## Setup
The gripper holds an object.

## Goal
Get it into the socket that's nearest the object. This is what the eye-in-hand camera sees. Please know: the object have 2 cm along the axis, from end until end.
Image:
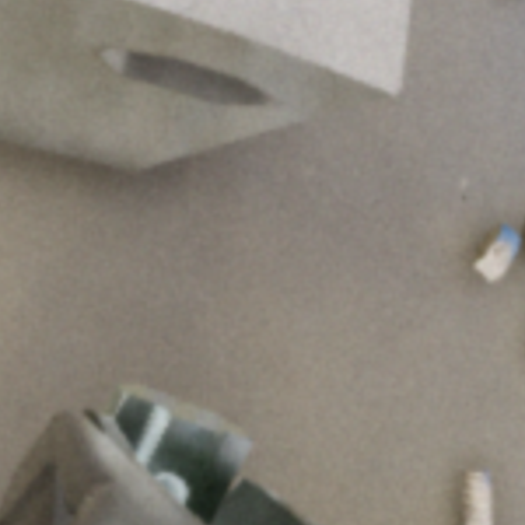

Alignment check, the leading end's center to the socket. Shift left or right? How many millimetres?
6.7 mm left
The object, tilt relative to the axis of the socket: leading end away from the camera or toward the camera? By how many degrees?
5.1° toward
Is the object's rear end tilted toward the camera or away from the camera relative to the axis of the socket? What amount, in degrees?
5.1° away
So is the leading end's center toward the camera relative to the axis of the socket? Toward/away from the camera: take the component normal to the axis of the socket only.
No
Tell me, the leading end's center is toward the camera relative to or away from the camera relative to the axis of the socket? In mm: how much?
11.3 mm away
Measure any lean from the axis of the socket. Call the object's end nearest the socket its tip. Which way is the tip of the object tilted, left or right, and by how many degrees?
Right, 14.9 degrees
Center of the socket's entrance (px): [187, 79]
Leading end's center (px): [185, 409]
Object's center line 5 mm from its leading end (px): [167, 446]
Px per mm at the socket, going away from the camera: 2.8
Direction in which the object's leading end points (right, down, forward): [0.43, -0.90, -0.12]
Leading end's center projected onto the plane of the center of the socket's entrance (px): [240, 117]
